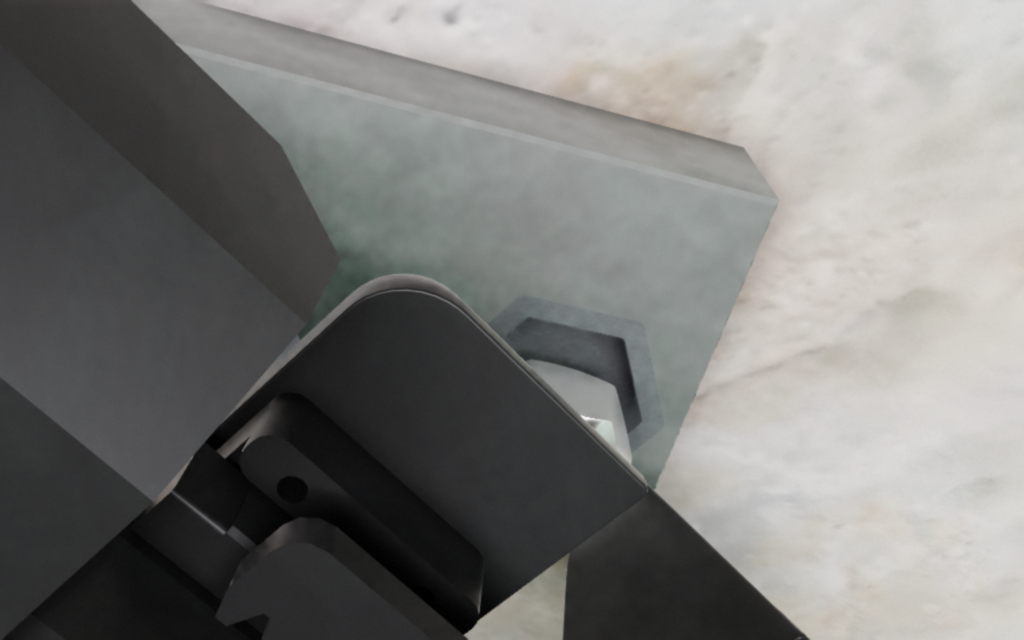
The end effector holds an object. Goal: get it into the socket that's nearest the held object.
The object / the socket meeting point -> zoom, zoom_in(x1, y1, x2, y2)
zoom_in(320, 200, 710, 590)
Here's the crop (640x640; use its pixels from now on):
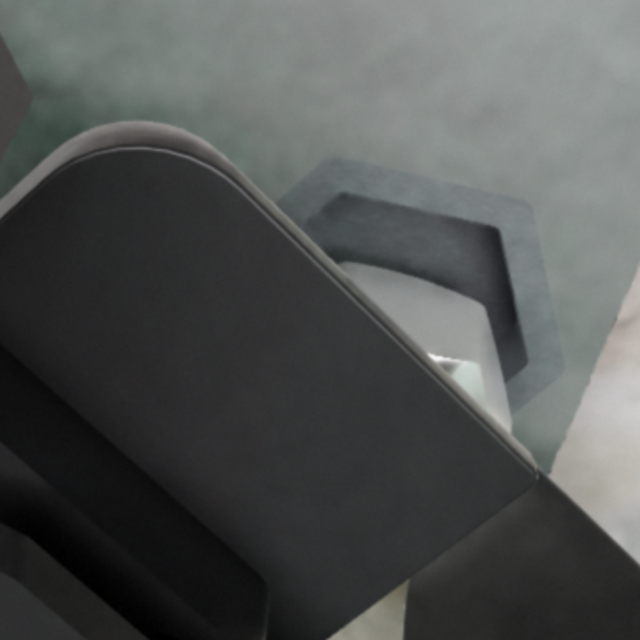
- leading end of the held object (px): (378, 373)
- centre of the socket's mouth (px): (376, 330)
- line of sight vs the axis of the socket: 33°
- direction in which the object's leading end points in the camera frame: [0.13, -0.48, 0.87]
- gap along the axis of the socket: 3.7 mm
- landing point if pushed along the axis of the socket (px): (375, 351)
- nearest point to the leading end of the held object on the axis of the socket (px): (379, 352)
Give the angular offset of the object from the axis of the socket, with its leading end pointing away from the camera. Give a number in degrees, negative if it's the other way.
2
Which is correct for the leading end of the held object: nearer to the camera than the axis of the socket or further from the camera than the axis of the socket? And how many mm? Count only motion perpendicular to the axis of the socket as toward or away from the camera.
further, 2.4 mm
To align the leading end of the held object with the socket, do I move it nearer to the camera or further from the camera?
nearer
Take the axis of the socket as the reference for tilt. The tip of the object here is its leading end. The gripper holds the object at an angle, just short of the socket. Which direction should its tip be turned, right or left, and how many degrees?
Left, 10 degrees
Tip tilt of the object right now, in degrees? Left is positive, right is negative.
-10°
